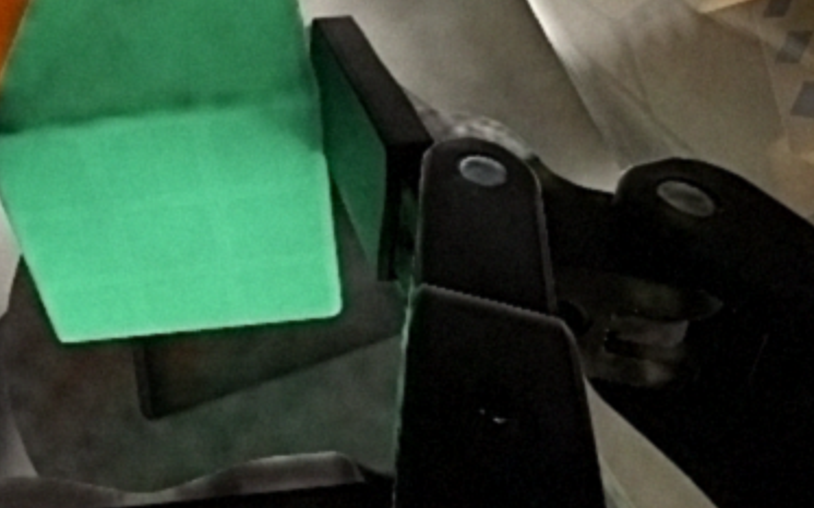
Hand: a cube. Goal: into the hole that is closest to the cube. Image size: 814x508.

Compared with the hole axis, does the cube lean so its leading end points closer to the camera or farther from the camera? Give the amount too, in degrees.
4 deg closer
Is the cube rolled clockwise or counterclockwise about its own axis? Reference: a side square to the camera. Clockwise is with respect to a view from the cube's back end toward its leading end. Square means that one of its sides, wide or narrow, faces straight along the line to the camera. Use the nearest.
Clockwise
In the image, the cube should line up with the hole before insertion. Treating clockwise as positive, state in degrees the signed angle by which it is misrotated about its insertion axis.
+12°
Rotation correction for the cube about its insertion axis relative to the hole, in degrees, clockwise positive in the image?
-12
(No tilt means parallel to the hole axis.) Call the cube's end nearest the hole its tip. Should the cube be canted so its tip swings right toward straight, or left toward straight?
Right
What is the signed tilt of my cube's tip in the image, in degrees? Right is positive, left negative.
-5°
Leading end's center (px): [196, 223]
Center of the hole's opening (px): [244, 254]
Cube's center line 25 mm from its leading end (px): [174, 148]
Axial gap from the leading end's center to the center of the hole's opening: 17.7 mm
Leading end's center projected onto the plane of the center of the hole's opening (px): [214, 263]
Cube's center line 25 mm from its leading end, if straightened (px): [168, 158]
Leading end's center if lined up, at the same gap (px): [228, 214]
